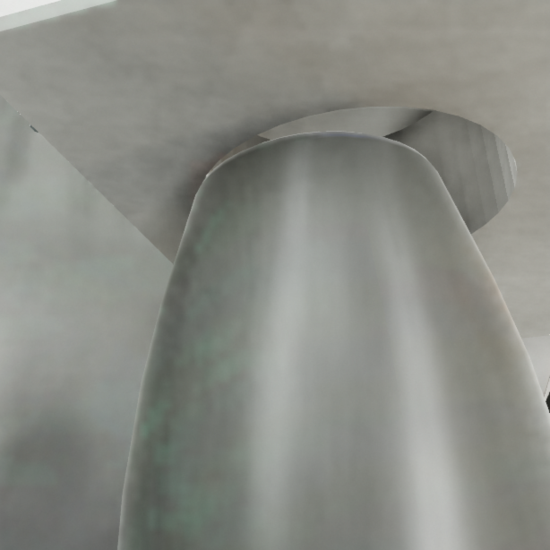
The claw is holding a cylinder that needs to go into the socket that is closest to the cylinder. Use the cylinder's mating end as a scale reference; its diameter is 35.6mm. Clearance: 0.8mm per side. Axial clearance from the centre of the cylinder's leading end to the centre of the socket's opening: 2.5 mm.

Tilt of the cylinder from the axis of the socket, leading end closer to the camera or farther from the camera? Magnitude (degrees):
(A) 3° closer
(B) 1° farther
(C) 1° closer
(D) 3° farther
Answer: A

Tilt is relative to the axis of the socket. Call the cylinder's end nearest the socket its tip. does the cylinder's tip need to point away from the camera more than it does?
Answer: yes

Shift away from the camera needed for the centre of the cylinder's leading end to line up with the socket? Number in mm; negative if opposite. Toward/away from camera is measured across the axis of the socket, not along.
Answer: +9.0

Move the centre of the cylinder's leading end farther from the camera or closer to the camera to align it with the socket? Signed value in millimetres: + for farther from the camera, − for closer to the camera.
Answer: +9.0

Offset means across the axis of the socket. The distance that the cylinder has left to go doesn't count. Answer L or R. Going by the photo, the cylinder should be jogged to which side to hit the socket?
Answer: R

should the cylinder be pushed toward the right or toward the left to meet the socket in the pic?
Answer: toward the right

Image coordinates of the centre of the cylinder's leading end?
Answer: (314, 189)

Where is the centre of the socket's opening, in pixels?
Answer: (352, 207)

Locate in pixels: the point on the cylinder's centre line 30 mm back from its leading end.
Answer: (338, 488)

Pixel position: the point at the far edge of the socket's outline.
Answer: (354, 269)

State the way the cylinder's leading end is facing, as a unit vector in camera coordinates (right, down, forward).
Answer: [-0.04, -0.94, 0.33]

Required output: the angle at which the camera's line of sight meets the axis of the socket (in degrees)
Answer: 61°

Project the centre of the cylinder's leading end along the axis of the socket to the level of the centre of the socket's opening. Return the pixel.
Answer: (313, 170)

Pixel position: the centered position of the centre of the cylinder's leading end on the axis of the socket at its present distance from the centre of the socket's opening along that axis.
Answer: (354, 225)
